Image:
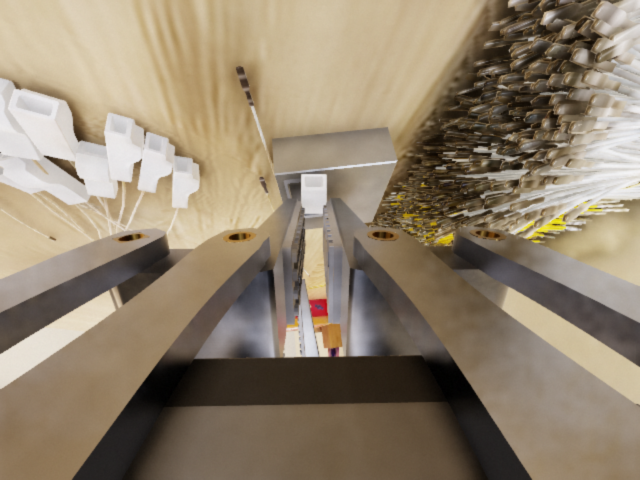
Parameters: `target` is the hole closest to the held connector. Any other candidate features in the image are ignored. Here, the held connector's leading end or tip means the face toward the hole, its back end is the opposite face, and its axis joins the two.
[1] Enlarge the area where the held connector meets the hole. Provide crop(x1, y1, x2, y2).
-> crop(250, 90, 380, 220)
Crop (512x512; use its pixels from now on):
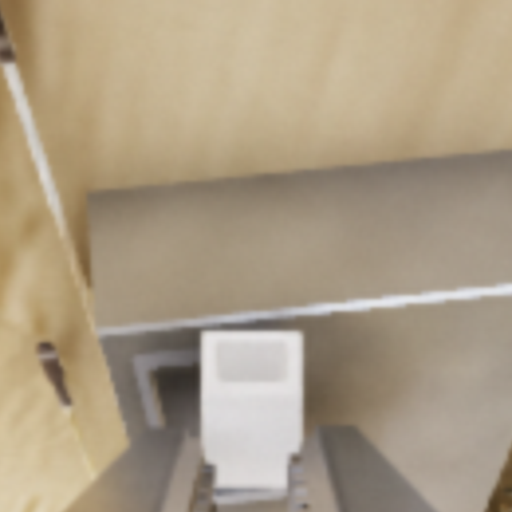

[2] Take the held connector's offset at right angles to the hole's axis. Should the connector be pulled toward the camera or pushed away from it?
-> pushed

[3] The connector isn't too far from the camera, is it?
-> No, it isn't.

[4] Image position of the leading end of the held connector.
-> (251,389)

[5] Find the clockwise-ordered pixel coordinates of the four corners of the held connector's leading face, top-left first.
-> (200,329), (302,329), (291,436), (211,436)

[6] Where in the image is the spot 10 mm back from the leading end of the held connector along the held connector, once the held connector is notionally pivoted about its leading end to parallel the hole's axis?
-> (261,467)

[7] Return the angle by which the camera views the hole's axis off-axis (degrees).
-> 59°

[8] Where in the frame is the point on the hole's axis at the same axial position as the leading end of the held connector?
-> (221,454)

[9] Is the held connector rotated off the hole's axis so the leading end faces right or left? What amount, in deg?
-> right, 6°

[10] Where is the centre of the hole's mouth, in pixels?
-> (219,436)

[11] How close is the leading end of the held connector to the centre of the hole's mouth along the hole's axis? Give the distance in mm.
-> 2.6 mm

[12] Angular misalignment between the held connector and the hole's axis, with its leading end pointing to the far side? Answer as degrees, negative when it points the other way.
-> -8

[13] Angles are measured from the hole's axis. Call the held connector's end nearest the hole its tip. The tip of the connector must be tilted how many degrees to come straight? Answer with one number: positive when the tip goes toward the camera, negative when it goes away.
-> -8°

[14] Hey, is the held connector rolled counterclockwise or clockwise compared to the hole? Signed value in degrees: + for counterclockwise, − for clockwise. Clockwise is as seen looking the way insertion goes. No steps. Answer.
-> -2

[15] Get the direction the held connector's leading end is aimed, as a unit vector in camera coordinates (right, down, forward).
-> [-0.01, -0.97, 0.24]

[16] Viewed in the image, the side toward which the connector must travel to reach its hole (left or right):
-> Left

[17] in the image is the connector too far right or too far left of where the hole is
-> too far right

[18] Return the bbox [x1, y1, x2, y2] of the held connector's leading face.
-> [200, 329, 302, 436]

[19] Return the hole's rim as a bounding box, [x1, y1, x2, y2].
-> [146, 355, 277, 500]
